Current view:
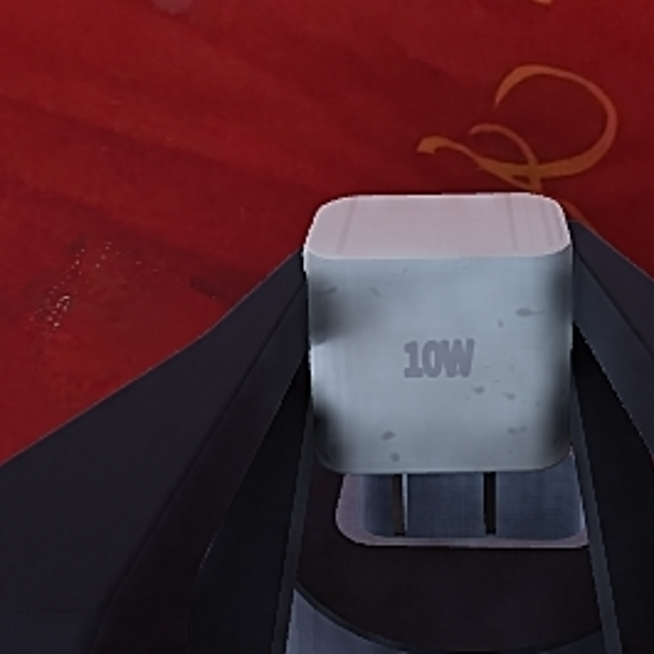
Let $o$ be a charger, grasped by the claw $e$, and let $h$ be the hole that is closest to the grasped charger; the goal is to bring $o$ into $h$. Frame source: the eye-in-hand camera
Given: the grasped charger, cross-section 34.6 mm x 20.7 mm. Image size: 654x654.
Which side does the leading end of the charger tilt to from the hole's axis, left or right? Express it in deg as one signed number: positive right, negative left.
1
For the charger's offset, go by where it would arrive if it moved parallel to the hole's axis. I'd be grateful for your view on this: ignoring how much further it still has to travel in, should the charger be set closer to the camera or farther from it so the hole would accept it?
farther
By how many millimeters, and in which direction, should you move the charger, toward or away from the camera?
12 mm away from the camera
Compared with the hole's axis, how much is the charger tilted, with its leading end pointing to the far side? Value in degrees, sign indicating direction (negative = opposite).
3
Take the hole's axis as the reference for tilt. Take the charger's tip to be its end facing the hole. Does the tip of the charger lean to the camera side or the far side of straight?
It leans to the far side, by 3°.
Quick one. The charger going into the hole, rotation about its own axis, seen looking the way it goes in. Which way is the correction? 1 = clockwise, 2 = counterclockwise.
1
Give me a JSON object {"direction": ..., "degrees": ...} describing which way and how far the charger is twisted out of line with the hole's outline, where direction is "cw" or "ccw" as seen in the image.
{"direction": "ccw", "degrees": 2}
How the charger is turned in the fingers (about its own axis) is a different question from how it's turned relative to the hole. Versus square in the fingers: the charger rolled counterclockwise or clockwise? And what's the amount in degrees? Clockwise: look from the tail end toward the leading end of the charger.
Clockwise, 1 degree
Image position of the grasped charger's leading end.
[445, 523]
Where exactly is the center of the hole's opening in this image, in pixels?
[471, 489]
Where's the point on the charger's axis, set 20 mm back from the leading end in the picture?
[442, 397]
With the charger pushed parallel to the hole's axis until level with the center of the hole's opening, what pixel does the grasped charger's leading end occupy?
[445, 544]
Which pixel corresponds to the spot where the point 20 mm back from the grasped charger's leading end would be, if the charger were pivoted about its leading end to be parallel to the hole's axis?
[444, 393]
